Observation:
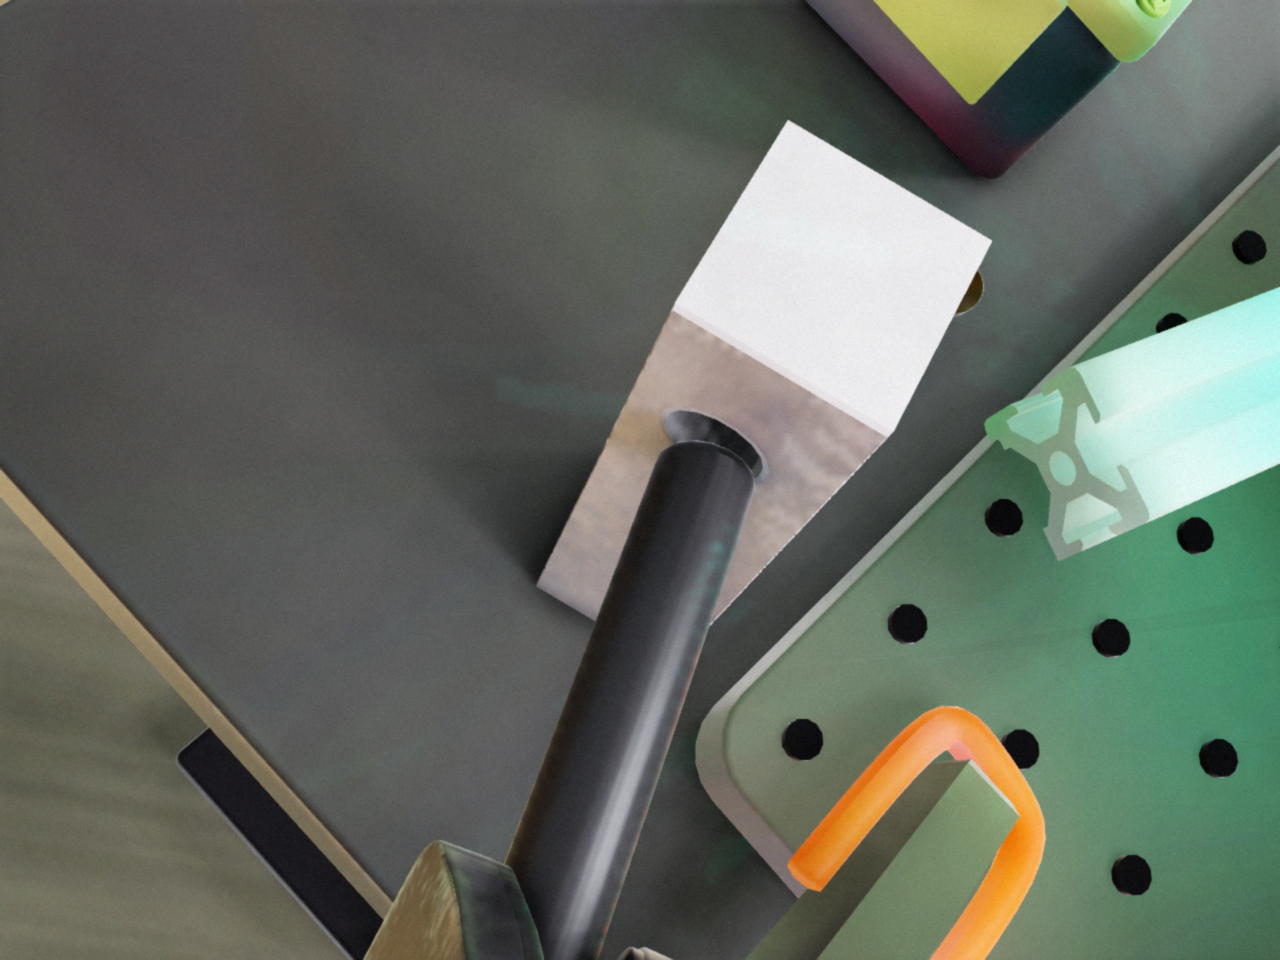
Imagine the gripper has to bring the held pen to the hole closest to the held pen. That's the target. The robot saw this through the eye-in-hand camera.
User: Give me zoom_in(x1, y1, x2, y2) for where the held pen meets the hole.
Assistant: zoom_in(450, 350, 850, 750)
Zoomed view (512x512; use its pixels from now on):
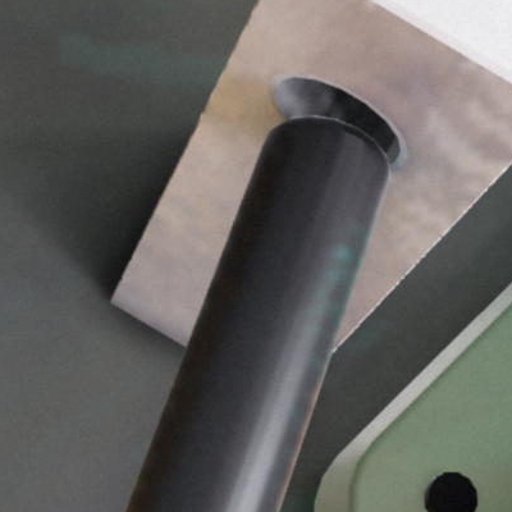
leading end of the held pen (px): [333, 143]
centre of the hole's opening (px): [337, 122]
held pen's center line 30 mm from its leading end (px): [221, 459]
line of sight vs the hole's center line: 64 degrees
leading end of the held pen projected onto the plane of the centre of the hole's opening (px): [337, 135]
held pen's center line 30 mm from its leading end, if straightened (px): [160, 444]
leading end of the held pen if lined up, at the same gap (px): [332, 130]
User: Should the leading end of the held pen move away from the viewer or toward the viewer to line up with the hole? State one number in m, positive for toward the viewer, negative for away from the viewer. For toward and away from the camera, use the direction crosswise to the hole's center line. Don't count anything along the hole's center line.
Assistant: 0.0021
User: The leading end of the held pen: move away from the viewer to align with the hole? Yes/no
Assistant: no
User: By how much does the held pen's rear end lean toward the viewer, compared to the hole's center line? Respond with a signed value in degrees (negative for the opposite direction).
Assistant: 6
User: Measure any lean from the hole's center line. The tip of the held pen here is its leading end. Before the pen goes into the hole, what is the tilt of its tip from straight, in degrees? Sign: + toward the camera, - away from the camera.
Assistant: -6°
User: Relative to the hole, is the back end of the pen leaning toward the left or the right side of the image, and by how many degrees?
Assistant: Toward the right side, 9 degrees
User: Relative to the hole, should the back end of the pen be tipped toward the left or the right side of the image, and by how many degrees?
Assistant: Toward the left side, 9 degrees
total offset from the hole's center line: 0.0022 m
